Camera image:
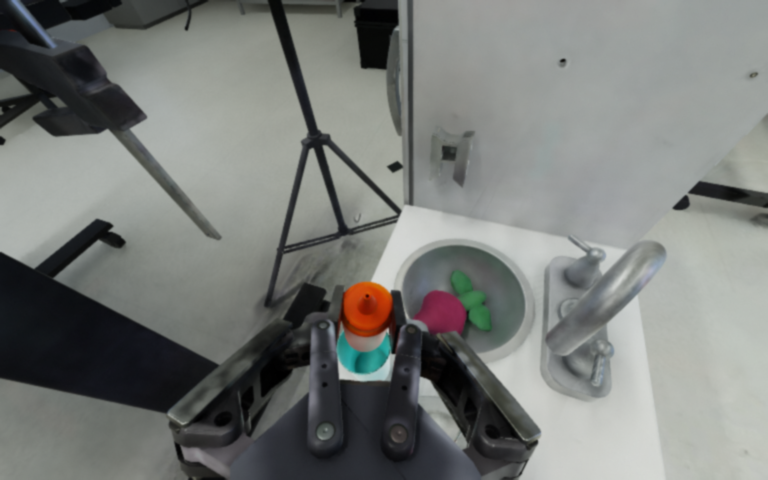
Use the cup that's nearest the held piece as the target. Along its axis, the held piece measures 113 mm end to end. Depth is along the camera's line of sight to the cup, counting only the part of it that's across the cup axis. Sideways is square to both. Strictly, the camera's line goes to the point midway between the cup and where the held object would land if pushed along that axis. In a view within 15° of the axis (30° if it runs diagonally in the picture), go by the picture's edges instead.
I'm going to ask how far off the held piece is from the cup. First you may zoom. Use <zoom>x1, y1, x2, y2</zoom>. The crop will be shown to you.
<zoom>270, 180, 490, 400</zoom>
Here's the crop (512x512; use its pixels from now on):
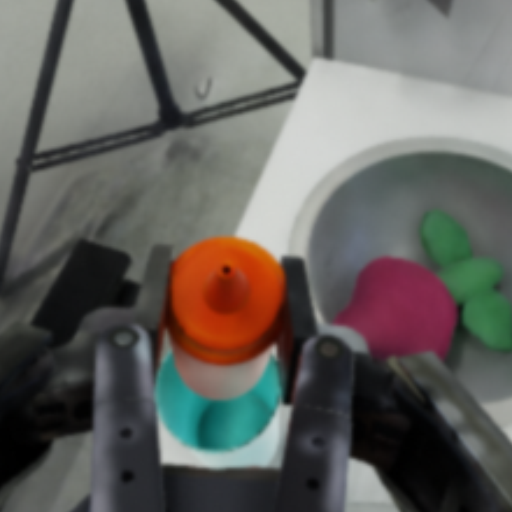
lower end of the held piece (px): (221, 351)
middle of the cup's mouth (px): (218, 385)
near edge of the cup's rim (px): (239, 445)
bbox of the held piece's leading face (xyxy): [174, 304, 267, 400]
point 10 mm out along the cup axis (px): (214, 376)
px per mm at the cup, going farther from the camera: 2.6
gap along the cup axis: 6.8 mm
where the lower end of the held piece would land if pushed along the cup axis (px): (223, 357)
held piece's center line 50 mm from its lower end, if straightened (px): (201, 294)
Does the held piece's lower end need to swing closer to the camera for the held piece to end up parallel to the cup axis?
yes
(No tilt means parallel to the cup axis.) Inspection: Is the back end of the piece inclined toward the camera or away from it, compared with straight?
The back end is inclined 14° toward the camera.
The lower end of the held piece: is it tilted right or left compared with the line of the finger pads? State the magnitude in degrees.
right, 2°
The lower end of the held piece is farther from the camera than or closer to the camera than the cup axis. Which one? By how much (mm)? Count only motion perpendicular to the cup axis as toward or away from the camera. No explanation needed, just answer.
farther, 9.1 mm
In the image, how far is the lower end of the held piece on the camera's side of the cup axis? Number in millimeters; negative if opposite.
-9.1
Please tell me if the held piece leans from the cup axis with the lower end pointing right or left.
left
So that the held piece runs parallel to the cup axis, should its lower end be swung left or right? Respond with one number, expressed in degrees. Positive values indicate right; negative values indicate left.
+4
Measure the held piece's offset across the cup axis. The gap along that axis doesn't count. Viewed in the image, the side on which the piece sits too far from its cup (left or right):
Right
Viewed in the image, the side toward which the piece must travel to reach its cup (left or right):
Left
